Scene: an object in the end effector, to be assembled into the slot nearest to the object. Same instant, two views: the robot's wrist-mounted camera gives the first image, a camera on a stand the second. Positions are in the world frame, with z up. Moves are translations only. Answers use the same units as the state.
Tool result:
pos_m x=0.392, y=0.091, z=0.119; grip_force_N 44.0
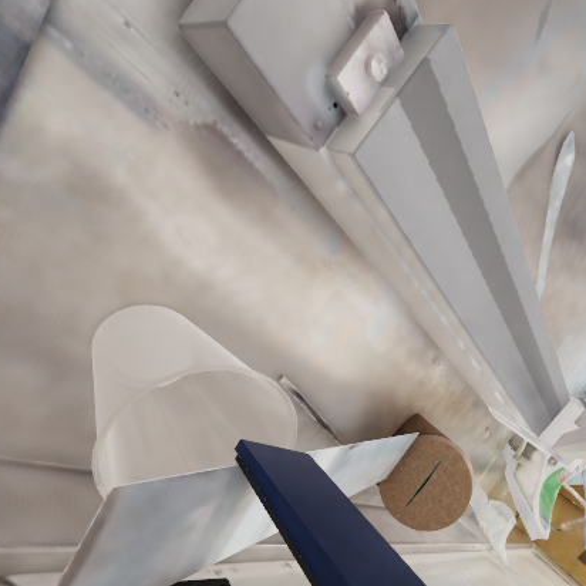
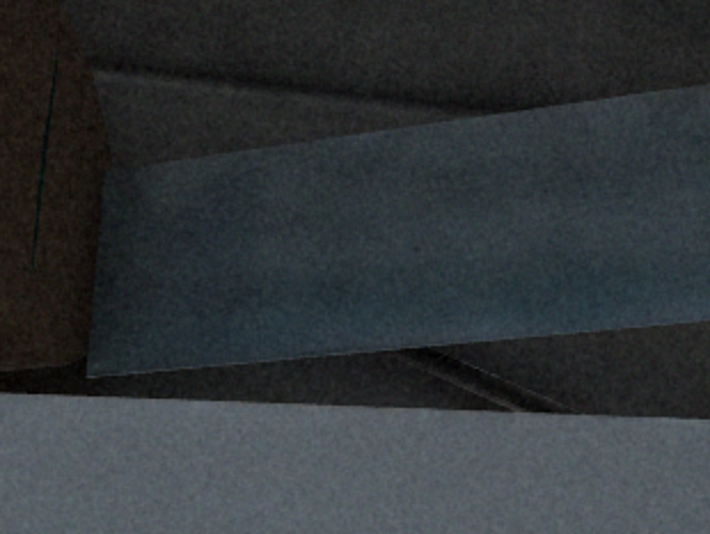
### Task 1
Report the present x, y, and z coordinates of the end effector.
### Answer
x=0.392, y=0.091, z=0.119
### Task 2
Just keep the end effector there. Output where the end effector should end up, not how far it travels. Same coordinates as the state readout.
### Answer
x=0.392, y=0.091, z=0.119
